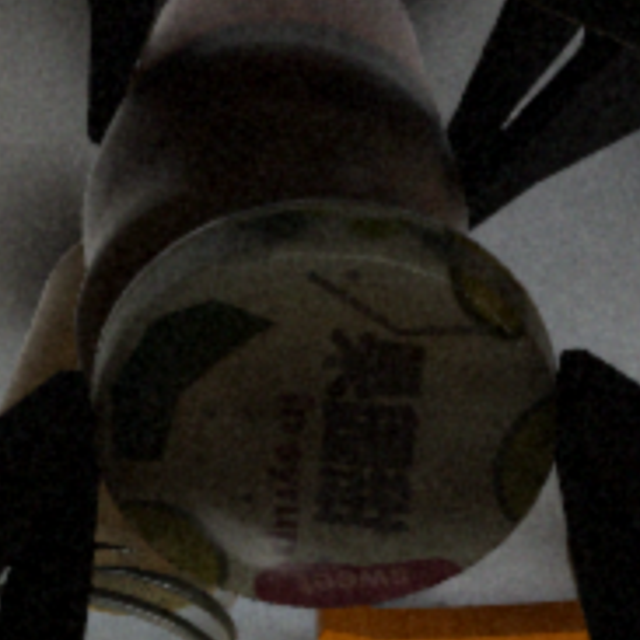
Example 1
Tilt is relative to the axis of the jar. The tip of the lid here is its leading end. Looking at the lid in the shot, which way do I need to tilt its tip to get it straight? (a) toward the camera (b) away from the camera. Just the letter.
a

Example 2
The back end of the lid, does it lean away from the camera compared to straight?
No

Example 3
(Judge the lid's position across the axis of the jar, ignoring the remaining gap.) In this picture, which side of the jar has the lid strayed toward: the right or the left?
It has strayed toward the right.

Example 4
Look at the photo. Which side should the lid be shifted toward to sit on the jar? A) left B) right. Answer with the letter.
A

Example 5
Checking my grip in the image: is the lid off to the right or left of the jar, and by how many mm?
Right, 7.3 mm
